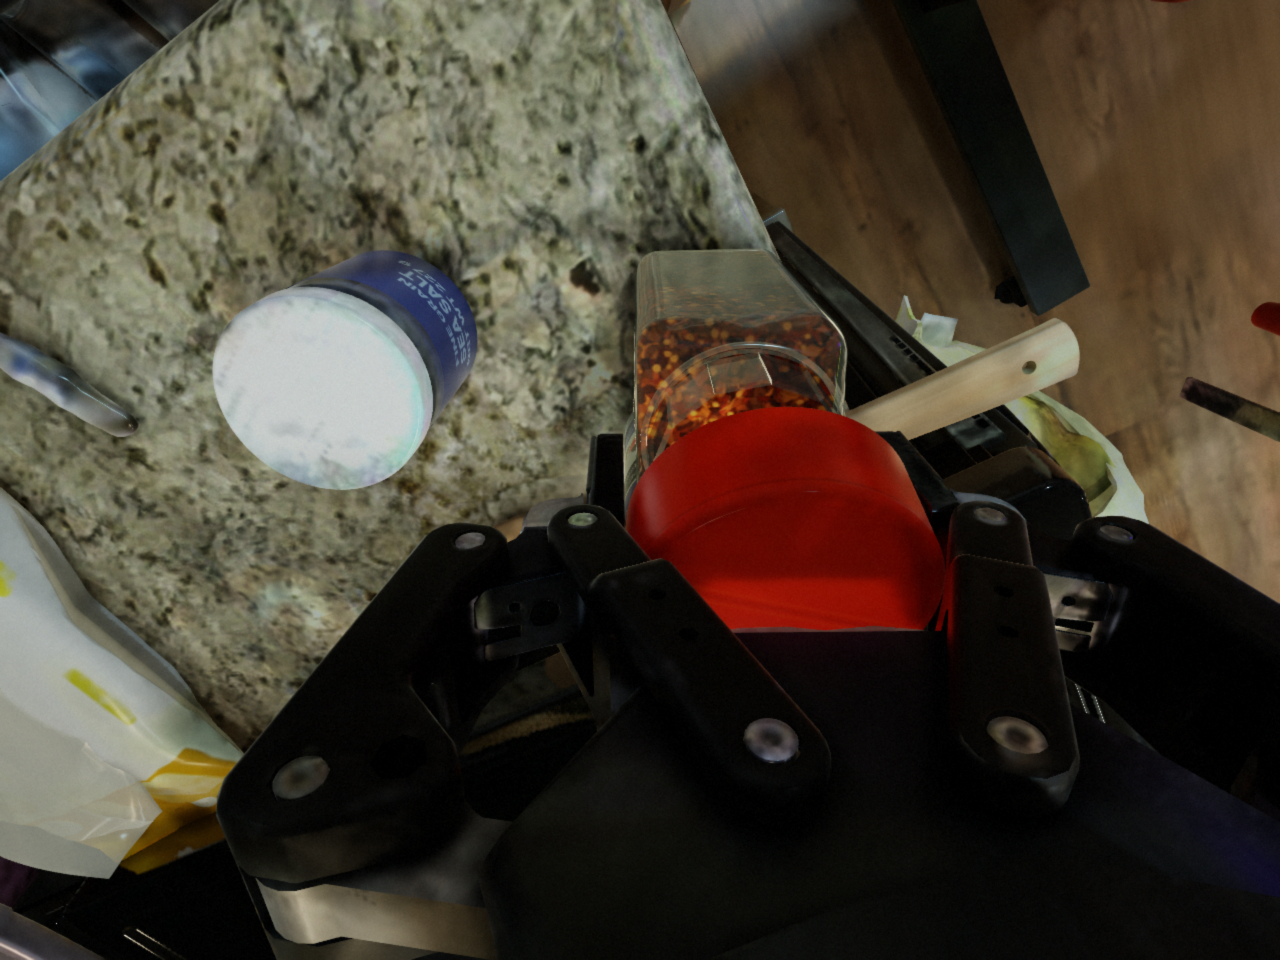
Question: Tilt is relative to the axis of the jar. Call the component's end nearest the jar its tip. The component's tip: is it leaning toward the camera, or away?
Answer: toward

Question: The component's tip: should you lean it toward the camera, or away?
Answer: away

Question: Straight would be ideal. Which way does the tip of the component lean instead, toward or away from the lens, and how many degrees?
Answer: Toward the lens, 11°

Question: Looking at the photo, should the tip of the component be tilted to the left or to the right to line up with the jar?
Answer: To the left.

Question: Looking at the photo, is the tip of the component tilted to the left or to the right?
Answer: To the right.

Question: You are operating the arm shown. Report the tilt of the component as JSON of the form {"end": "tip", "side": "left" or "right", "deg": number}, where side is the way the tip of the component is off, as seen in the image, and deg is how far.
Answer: {"end": "tip", "side": "right", "deg": 4}

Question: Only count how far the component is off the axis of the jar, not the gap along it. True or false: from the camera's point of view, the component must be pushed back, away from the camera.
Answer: True

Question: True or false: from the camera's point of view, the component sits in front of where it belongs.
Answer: True

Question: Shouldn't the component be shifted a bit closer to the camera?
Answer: No
